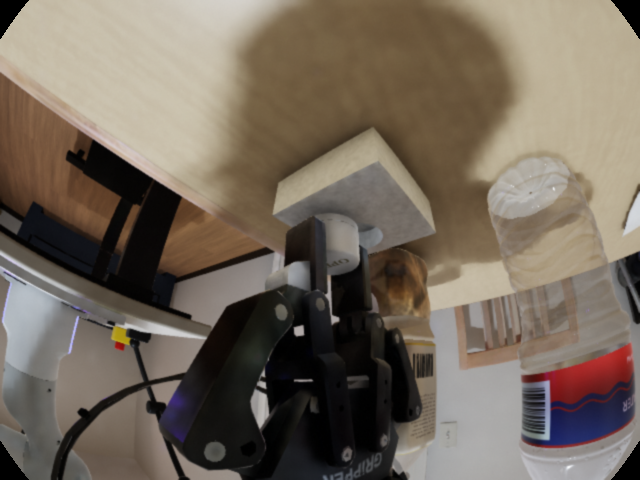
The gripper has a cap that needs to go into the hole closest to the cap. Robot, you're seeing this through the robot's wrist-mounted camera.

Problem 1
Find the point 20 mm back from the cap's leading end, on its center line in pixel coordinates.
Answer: [330, 262]
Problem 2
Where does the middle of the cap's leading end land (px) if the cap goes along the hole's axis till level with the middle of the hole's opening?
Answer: [329, 225]
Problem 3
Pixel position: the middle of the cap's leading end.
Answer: [329, 230]
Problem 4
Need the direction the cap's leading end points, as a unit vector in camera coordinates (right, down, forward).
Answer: [0.00, -0.85, 0.52]
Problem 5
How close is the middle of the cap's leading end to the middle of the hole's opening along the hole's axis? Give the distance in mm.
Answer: 2.9 mm
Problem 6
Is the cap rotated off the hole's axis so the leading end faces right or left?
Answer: left
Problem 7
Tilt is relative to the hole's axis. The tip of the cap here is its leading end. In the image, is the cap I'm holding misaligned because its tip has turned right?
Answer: No
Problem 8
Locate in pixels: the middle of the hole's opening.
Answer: [356, 237]
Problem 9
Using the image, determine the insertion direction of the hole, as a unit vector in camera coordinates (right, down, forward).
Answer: [0.05, -0.87, 0.49]
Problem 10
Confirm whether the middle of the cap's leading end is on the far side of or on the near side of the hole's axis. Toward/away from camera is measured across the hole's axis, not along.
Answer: near side
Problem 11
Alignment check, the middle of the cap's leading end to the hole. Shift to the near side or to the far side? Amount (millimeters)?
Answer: far side, 13.1 mm
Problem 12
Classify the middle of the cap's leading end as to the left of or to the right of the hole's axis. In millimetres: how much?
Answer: left, 15.4 mm
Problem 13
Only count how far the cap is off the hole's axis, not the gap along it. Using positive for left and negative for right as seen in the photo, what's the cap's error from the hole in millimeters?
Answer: +15.4 mm
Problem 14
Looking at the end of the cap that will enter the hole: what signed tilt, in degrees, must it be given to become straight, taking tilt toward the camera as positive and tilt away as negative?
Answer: 2°
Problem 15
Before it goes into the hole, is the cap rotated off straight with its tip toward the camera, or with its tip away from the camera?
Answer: It's rotated with its tip away from the camera.
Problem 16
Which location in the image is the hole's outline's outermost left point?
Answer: [329, 237]
